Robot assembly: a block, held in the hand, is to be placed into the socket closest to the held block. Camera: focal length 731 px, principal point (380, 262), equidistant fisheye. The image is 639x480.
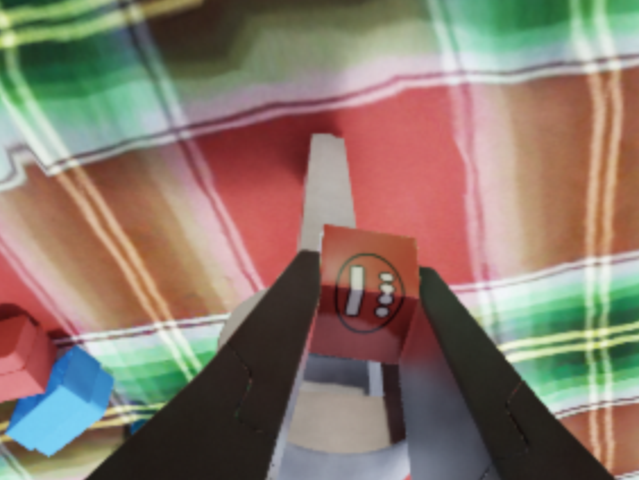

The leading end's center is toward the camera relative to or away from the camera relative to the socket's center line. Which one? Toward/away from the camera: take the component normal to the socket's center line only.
Away
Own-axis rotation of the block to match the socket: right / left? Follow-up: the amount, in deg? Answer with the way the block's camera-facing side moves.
Right, 3.5°
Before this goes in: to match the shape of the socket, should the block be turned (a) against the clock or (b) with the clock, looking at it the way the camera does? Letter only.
a
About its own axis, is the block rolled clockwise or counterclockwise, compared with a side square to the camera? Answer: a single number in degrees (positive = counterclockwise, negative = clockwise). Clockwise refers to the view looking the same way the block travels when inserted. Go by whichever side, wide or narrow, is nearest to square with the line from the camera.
8.9
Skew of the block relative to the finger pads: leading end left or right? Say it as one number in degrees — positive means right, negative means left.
0.0
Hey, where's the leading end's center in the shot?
(353, 327)
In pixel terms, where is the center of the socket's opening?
(333, 357)
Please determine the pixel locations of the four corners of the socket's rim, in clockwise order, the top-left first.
(287, 319), (377, 327), (383, 396), (285, 389)
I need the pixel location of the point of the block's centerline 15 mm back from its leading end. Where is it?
(367, 268)
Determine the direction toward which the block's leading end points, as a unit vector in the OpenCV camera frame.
[-0.20, 0.75, 0.63]
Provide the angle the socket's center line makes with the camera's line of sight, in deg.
42.0°
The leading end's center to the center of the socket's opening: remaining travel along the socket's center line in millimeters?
5.0 mm
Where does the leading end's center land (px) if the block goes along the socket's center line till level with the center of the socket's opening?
(348, 344)
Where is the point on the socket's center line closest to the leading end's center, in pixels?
(337, 339)
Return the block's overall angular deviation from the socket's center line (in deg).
1.1°
